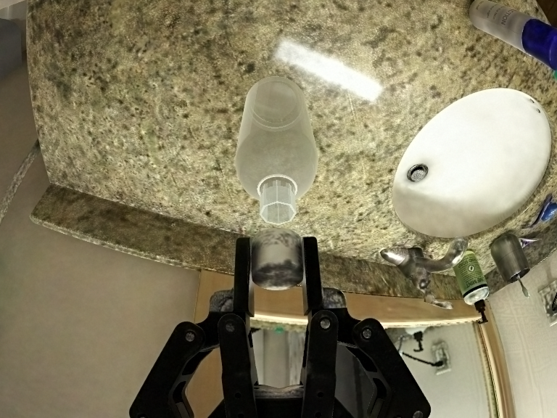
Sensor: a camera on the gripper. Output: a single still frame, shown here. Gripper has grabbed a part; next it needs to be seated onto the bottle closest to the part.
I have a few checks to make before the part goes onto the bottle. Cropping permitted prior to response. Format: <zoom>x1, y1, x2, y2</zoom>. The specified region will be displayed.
<zoom>190, 170, 350, 330</zoom>
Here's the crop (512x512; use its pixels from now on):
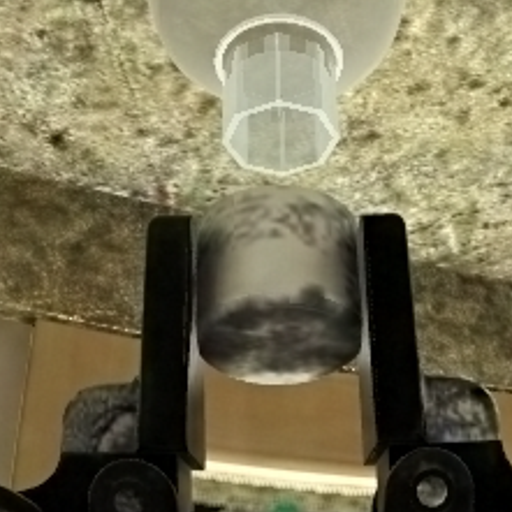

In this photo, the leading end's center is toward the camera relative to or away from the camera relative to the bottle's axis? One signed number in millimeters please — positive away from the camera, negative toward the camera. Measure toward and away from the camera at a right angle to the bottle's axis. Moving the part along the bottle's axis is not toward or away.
-4

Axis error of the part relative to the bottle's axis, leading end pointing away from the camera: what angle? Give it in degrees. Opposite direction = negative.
+4

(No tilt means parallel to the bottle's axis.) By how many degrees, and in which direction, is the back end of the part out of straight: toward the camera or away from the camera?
4°, toward the camera

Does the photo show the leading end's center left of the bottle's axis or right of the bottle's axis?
left

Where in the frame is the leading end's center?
(277, 238)

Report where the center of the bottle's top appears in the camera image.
(280, 140)

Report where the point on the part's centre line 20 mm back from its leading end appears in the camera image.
(279, 337)

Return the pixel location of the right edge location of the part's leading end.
(359, 237)

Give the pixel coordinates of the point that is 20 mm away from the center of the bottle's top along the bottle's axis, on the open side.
(281, 224)

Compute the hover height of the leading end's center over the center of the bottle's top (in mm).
26 mm

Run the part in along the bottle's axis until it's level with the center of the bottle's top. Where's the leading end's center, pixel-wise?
(276, 129)

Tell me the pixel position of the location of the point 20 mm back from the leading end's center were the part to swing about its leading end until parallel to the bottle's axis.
(278, 341)

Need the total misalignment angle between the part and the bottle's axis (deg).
4°
